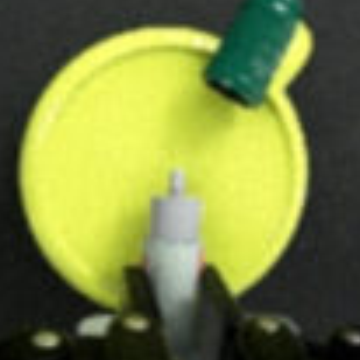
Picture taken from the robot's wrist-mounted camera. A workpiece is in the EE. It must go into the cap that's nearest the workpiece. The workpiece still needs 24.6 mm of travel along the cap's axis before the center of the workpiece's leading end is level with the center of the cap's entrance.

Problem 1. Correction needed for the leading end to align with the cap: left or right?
Right
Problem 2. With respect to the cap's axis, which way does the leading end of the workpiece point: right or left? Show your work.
Leading end at [177, 168]
30 mm back along its center line: [171, 281]
If it were straight, that would be at [120, 266]
The difference has a component of 51.9 px right
At about 3.75 px/mm, that's 51.9 / 3.75 = 13.8 mm
Its back end leans asin(13.8 / 30) = 27° that way, so its leading end points left
Answer: Left
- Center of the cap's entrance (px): [228, 93]
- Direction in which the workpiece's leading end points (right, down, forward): [0.03, -0.99, -0.13]
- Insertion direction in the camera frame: [0.48, -0.86, -0.18]
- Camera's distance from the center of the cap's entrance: 17.4 cm
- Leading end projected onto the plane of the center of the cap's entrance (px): [223, 87]
